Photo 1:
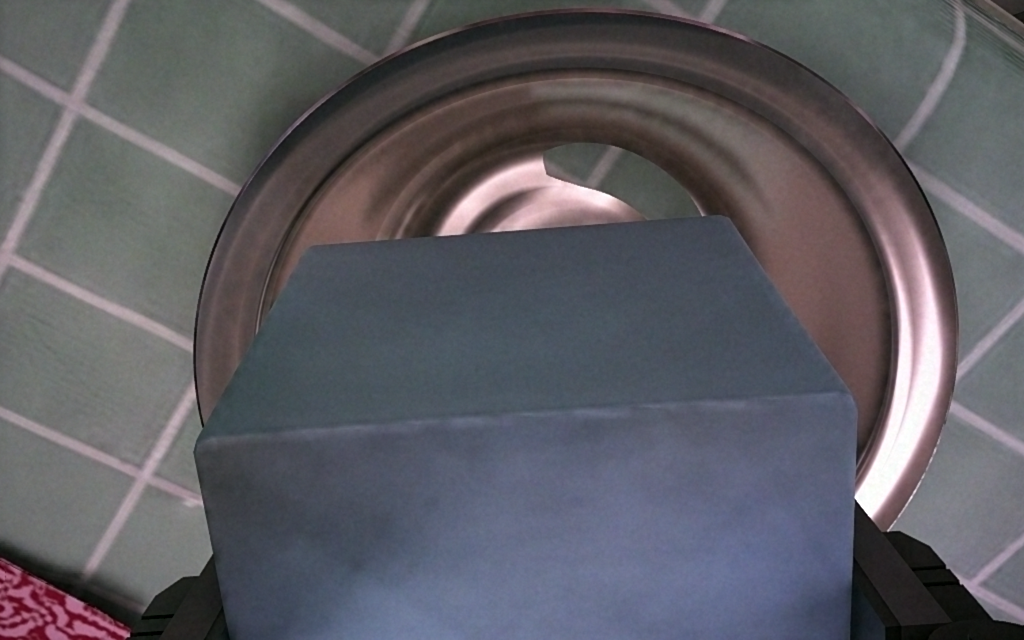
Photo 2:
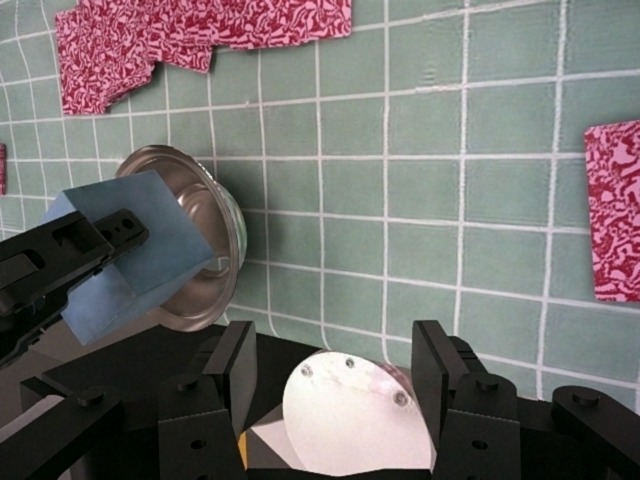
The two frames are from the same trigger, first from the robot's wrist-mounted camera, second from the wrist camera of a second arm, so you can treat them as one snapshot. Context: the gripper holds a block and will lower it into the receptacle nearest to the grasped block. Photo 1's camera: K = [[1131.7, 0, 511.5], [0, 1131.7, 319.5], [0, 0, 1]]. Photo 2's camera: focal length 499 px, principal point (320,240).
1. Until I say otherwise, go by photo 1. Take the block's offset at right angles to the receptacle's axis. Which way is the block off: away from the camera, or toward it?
toward
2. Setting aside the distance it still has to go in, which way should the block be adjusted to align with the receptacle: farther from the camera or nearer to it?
Farther
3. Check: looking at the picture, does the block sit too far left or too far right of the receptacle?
Too far left
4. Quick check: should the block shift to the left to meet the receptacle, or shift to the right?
It should shift to the right.
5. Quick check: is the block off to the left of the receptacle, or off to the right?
It's off to the left.
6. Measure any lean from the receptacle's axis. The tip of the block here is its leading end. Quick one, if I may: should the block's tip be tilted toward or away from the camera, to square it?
Toward
